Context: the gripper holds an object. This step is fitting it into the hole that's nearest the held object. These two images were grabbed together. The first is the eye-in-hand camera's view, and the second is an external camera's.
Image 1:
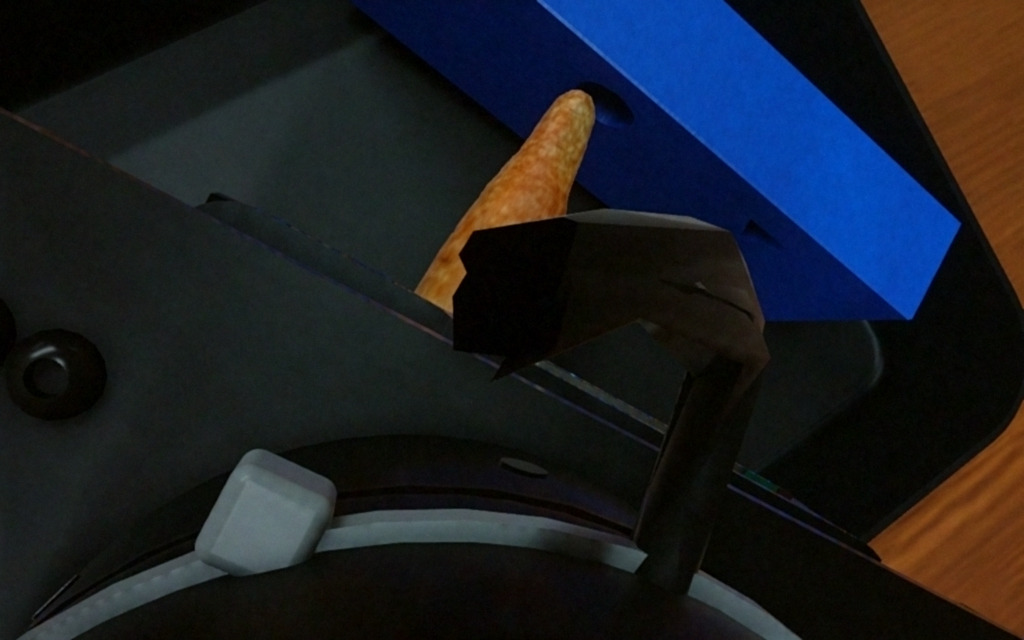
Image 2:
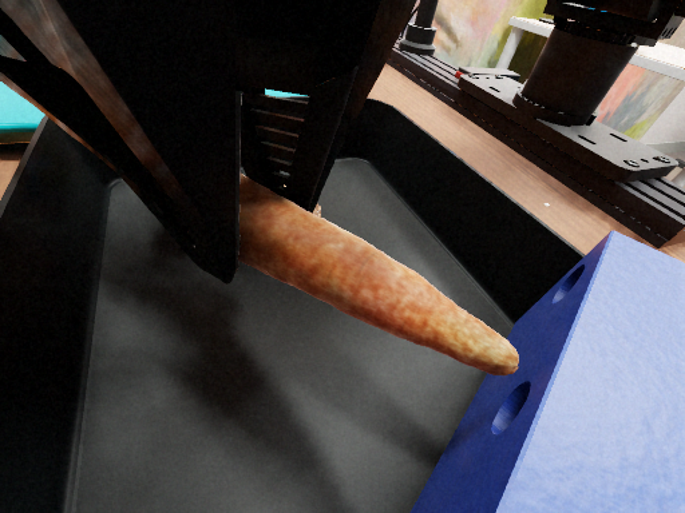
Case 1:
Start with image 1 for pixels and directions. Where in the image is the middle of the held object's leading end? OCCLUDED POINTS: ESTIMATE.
(584, 91)
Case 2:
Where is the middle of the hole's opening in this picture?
(603, 105)
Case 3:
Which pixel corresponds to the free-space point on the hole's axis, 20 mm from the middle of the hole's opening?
(552, 185)
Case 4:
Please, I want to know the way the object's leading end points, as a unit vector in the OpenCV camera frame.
[0.46, -0.89, 0.09]
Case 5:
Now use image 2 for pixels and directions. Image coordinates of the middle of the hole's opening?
(510, 407)
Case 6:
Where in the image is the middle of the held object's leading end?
(518, 368)
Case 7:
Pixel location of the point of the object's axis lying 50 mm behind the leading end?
(330, 267)
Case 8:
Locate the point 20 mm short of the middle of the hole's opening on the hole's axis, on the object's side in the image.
(430, 346)
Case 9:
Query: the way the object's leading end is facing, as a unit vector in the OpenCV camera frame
[0.82, 0.42, -0.38]
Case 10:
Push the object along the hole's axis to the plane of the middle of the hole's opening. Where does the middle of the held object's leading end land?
(533, 378)
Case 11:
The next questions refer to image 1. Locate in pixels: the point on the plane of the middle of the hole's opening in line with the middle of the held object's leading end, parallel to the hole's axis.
(593, 78)
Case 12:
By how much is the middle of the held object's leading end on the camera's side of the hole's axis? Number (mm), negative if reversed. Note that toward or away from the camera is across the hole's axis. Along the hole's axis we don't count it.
6.6
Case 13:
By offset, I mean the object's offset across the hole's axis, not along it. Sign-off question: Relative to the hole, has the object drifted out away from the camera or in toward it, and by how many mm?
In toward the camera, 6.6 mm
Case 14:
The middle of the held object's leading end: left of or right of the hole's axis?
Left
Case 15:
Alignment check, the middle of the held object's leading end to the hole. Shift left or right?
Right
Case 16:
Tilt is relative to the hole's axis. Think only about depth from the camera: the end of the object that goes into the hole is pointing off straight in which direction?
Toward the camera
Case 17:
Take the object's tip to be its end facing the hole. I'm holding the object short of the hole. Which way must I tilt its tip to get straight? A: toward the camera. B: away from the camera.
B
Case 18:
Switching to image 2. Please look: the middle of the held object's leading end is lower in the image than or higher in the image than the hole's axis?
Higher
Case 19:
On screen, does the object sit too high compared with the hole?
Yes
